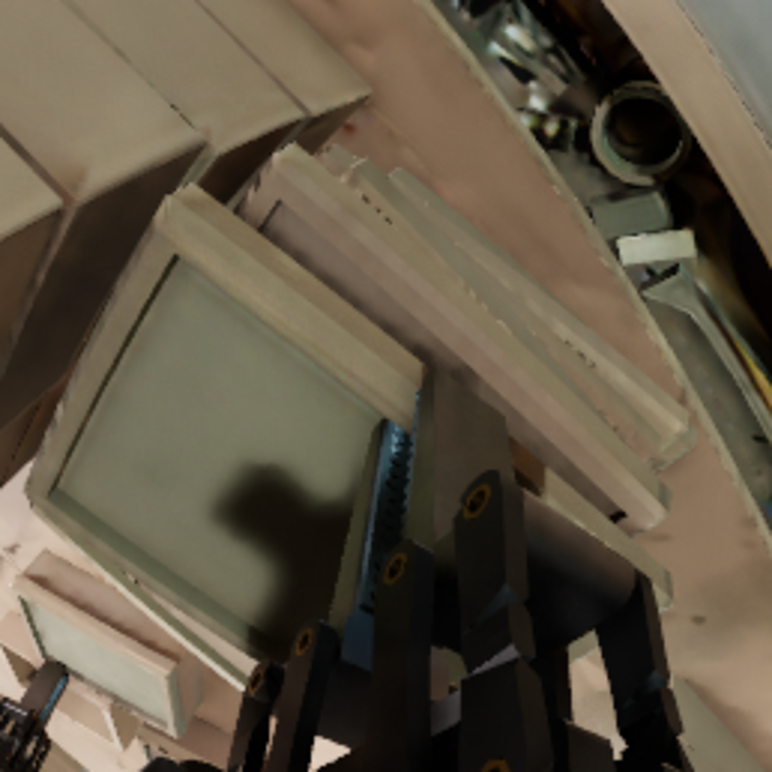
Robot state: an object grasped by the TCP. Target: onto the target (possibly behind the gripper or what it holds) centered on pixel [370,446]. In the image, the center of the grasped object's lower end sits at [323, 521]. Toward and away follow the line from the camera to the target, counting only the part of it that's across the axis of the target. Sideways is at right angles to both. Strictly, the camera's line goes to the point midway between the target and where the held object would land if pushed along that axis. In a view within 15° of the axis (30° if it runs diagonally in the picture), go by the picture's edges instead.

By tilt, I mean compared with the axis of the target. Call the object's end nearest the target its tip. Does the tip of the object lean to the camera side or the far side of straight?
It leans to the far side, by 7°.
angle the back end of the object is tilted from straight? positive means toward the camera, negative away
+7°
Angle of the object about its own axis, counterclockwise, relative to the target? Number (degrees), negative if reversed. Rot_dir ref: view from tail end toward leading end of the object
0
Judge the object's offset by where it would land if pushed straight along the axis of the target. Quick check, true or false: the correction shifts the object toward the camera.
False
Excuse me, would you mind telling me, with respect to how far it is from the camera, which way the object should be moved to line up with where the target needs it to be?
Farther from the camera
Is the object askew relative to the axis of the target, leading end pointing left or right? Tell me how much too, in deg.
Left, 6°
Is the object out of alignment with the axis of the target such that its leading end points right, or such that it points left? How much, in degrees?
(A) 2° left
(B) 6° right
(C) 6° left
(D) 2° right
C
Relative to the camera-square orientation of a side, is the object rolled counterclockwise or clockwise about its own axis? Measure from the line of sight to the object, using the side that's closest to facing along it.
Clockwise
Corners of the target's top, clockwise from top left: [271, 160], [663, 520], [441, 641], [138, 389]
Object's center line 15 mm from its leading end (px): [308, 553]
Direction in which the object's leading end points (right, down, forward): [0.17, -0.60, 0.79]
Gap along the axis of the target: 46.2 mm
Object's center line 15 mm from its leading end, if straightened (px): [301, 554]
